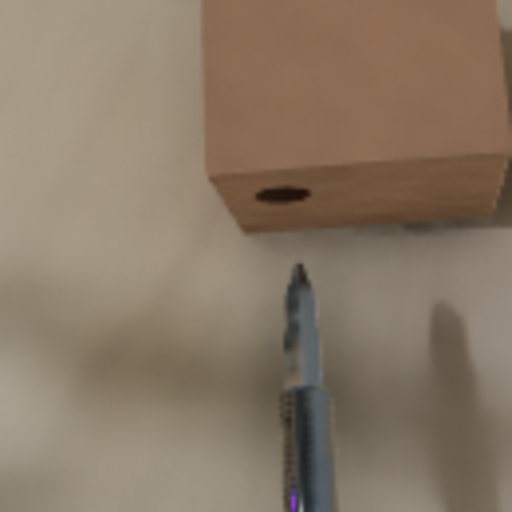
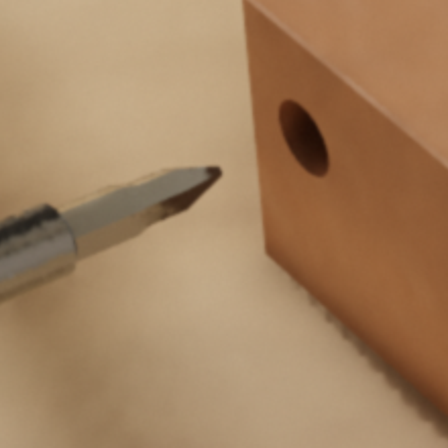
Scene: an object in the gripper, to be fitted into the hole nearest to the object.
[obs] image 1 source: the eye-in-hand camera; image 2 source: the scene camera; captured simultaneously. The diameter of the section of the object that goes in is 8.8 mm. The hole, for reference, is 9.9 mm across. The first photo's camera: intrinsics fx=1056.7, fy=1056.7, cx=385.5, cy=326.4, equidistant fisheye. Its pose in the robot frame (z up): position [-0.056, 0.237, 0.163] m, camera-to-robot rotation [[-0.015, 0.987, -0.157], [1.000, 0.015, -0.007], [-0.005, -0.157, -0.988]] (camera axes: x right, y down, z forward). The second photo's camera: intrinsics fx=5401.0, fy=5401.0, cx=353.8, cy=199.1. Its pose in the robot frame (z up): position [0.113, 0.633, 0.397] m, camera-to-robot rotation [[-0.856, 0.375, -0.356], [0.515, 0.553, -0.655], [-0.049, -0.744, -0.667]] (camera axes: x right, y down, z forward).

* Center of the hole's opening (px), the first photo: x=282, y=195
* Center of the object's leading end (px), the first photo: x=299, y=263
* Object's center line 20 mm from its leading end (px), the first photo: x=304, y=381
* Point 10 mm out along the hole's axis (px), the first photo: x=285, y=251
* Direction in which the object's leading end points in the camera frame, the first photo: [-0.06, -0.97, 0.25]
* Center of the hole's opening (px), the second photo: x=303, y=138
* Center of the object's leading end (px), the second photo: x=218, y=171
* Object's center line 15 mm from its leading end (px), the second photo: x=108, y=217
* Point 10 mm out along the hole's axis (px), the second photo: x=233, y=175
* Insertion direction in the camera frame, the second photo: [0.81, -0.42, 0.41]
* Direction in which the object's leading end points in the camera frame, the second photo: [0.81, -0.35, 0.47]
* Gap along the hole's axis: 13.4 mm
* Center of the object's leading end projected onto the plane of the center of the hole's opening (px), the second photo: x=314, y=121
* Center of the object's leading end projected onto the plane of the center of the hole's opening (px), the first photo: x=294, y=187

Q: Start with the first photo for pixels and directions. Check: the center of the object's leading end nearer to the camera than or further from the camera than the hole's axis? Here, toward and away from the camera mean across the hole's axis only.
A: Nearer

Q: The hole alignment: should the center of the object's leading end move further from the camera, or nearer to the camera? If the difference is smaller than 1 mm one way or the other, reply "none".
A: Further

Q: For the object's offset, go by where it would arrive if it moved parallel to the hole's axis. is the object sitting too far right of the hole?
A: yes

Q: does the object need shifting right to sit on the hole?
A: no

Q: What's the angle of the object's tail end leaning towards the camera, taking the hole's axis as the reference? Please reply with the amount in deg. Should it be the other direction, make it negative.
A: 5

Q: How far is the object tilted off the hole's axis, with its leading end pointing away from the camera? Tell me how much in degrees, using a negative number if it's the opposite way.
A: 5

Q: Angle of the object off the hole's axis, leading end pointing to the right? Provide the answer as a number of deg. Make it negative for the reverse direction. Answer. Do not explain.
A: 1
